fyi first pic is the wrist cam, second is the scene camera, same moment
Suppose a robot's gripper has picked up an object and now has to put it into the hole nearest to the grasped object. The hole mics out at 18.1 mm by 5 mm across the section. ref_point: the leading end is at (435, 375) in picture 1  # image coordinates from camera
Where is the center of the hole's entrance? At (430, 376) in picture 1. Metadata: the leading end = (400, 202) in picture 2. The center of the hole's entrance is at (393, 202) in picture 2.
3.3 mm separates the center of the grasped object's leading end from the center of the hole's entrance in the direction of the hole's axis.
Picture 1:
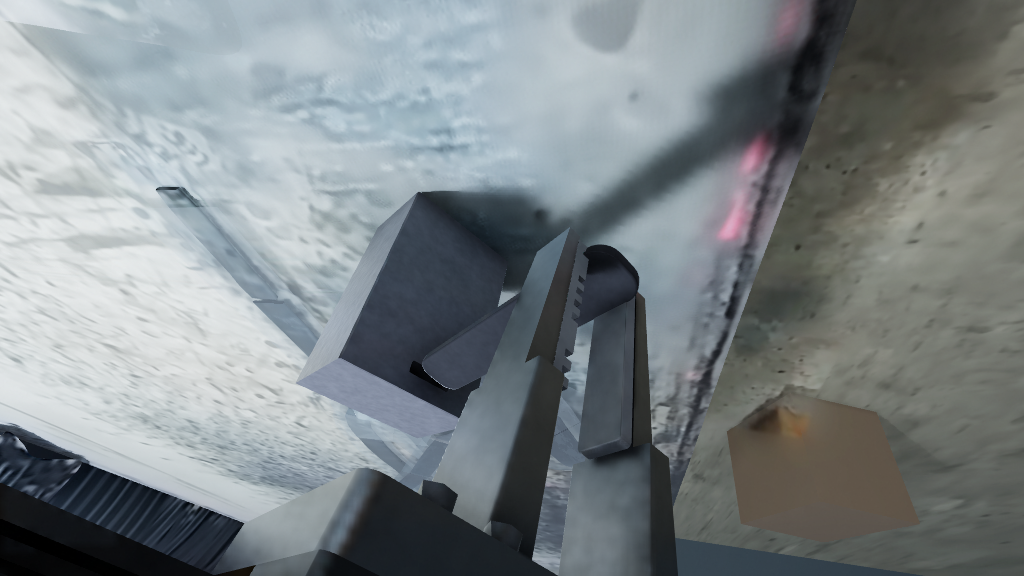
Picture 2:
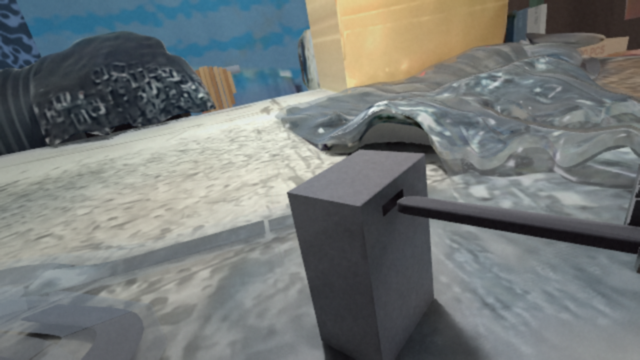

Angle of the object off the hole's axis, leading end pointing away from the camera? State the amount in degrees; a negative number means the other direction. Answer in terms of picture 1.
2
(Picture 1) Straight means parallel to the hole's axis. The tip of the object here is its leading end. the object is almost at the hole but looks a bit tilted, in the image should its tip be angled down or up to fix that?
its tip should be angled up.
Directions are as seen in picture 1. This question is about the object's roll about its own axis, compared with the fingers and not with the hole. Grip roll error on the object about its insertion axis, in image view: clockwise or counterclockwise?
clockwise
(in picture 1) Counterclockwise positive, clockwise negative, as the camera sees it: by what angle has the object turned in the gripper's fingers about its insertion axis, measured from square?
-5°
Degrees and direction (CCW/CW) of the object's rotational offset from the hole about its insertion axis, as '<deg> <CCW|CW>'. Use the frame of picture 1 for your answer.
14 CW
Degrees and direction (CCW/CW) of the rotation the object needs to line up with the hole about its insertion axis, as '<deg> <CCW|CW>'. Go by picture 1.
14 CCW
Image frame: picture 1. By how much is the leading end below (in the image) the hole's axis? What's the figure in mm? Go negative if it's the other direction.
0
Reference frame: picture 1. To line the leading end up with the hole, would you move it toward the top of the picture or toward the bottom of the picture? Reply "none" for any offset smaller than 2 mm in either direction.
none
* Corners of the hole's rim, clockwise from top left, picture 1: (413, 359), (450, 380), (447, 392), (408, 371)
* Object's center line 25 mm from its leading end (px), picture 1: (474, 352)
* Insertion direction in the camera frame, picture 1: [-0.69, 0.36, 0.62]
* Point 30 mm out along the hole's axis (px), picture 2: (468, 214)
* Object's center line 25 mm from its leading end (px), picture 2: (464, 213)
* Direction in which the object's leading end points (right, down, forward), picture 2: [-0.81, -0.11, 0.57]
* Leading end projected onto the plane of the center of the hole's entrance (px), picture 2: (393, 201)
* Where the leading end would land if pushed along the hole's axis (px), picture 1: (430, 377)
